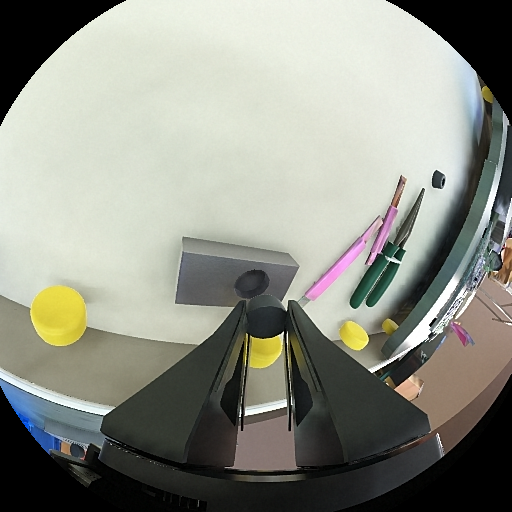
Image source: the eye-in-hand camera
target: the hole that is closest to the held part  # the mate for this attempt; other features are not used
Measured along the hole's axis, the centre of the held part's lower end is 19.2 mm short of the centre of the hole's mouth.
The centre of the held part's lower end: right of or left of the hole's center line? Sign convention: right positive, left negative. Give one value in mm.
0.2

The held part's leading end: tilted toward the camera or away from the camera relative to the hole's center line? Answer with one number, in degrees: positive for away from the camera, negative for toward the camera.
10.3

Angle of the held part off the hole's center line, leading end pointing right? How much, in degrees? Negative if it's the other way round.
11.4

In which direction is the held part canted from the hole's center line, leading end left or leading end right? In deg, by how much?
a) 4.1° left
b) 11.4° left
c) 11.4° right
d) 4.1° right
c

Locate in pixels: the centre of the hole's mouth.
[252, 284]

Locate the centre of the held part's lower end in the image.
[263, 307]

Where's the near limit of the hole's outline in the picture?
[245, 271]

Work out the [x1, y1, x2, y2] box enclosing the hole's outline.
[234, 269, 269, 298]

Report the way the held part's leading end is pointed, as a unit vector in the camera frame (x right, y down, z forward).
[-0.08, -0.45, 0.89]

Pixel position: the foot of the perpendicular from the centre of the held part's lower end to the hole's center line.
[263, 307]

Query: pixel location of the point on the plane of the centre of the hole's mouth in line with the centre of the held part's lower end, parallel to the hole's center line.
[252, 284]
